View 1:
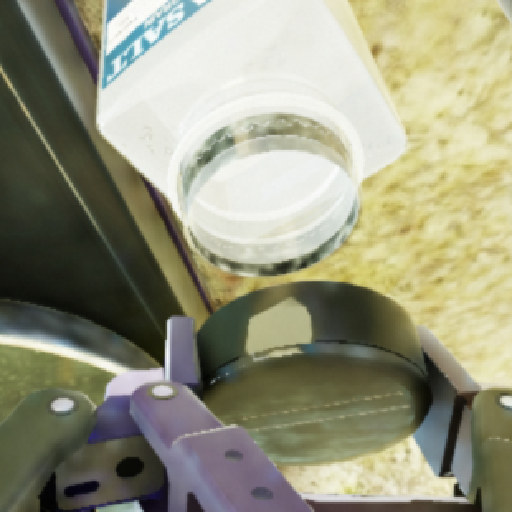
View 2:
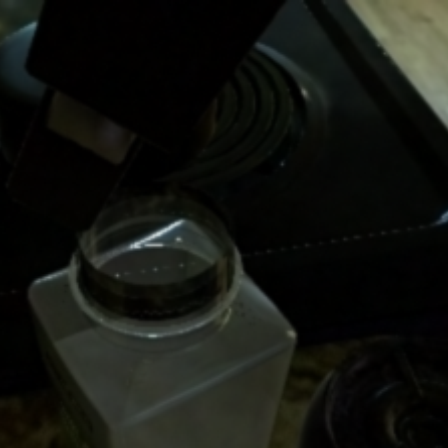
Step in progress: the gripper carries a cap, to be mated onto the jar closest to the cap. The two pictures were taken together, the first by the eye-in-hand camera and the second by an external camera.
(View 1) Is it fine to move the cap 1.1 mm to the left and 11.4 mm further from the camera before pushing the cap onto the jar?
No. That move goes the wrong way. Swing the cap's back end 4 degrees to the right, pivoting on its leading end. Move the cap 1.1 mm to the left and 11.4 mm nearer to the camera. Then slide it straight on.
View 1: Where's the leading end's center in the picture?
[302, 349]
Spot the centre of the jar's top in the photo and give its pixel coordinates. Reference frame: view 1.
[272, 220]
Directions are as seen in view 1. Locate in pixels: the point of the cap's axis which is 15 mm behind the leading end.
[308, 402]
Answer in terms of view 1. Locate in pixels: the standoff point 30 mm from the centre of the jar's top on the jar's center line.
[289, 305]
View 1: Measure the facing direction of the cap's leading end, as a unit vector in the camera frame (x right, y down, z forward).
[0.02, -0.80, 0.61]
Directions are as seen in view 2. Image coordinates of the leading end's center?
[107, 129]
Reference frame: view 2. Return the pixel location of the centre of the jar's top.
[153, 229]
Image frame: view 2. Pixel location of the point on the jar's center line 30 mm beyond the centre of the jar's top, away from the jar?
[151, 141]
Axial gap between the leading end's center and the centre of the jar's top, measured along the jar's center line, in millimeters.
35.5 mm
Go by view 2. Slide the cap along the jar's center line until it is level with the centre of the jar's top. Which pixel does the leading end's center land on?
[116, 236]
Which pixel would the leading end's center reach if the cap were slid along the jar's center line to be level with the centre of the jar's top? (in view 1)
[282, 247]
